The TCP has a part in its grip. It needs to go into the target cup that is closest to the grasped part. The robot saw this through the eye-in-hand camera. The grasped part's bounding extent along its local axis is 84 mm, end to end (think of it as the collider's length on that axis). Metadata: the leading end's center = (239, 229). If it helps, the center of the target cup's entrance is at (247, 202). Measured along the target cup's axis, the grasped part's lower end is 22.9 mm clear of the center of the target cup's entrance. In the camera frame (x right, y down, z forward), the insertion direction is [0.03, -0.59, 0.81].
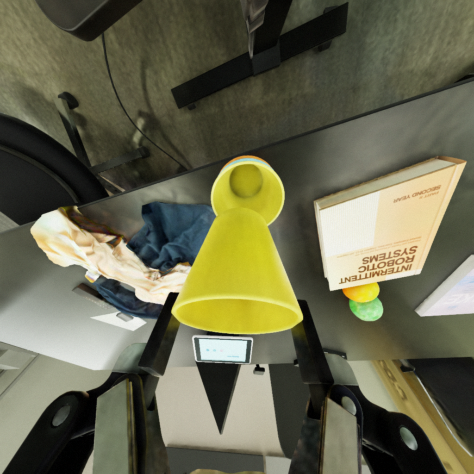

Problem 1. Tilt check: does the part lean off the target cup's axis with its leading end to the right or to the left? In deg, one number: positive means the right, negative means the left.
+1
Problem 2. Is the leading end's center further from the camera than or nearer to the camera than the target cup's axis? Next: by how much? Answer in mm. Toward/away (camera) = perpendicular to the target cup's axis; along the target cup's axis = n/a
19.9 mm further
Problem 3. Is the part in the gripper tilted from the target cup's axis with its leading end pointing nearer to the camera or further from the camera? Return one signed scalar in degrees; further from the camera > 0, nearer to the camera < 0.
-10
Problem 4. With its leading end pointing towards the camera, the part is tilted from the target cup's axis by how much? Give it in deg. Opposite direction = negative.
+10
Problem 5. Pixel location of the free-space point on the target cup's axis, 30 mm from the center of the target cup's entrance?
(248, 215)
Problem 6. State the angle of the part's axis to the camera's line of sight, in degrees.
43
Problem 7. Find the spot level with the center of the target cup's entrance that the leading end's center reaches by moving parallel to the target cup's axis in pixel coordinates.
(239, 218)
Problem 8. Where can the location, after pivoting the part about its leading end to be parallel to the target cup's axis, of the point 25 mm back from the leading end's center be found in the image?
(238, 244)
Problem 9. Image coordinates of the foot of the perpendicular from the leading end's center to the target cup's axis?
(247, 211)
